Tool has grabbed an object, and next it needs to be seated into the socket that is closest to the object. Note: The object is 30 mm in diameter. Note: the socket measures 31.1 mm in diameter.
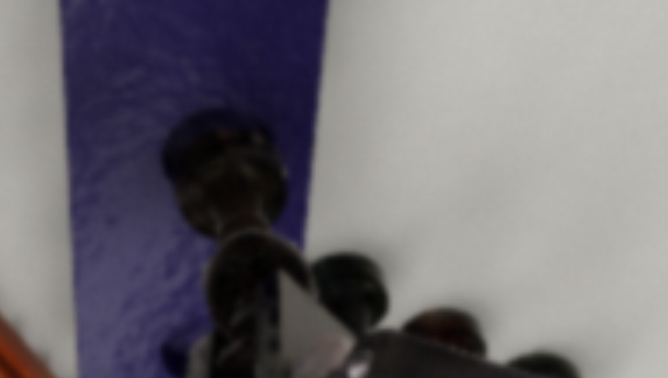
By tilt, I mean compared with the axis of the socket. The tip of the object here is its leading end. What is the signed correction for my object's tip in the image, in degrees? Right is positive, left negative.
2°

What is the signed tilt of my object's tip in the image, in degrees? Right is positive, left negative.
-2°

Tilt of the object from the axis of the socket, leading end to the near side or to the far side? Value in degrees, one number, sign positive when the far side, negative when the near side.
5

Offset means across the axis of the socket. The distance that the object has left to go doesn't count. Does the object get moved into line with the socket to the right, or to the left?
left
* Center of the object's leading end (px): (228, 176)
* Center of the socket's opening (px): (218, 156)
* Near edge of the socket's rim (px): (210, 108)
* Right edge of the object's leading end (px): (284, 165)
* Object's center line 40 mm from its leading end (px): (251, 269)
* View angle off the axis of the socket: 36°
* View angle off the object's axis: 32°
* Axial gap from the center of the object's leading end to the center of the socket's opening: 8.1 mm
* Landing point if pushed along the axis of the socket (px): (225, 158)
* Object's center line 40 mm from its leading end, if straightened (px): (247, 282)
